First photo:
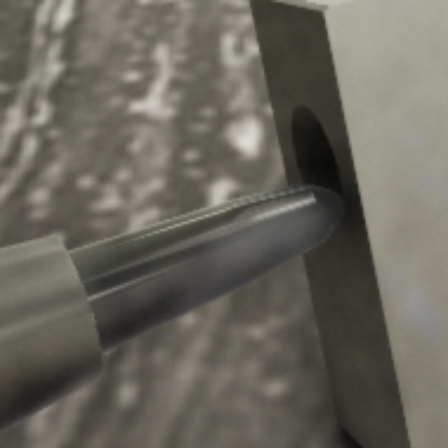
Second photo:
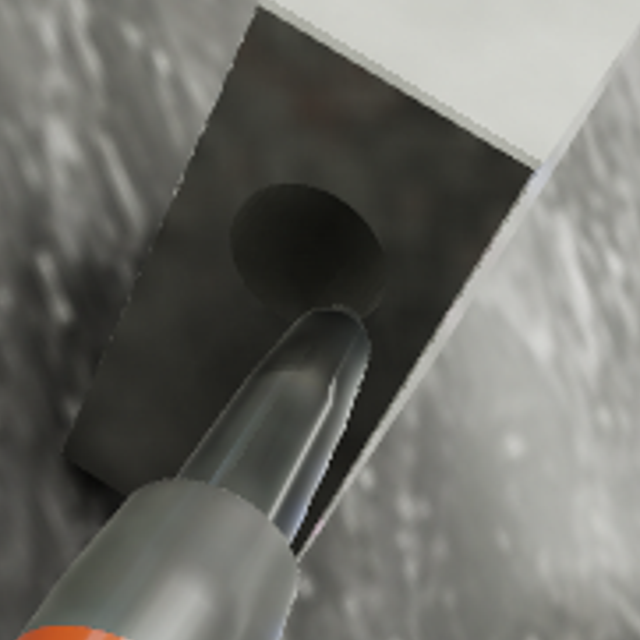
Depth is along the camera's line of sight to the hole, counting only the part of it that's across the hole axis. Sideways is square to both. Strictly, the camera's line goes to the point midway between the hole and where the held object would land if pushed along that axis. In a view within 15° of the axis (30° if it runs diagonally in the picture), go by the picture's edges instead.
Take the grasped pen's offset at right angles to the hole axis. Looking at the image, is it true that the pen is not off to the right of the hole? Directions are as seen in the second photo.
No
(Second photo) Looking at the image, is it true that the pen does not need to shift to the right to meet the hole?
Yes
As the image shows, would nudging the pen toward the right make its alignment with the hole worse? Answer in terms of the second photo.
Yes
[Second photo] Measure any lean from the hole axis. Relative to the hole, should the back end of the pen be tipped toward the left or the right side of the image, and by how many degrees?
Toward the left side, 4 degrees
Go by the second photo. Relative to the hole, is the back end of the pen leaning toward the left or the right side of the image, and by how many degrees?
Toward the right side, 4 degrees
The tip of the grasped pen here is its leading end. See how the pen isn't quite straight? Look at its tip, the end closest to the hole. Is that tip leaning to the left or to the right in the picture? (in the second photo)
Left
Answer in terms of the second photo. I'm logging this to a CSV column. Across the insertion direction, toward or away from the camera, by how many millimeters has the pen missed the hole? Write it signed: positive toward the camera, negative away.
-2.0
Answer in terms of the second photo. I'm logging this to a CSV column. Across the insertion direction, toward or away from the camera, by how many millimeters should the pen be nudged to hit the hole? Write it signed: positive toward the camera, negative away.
2.0
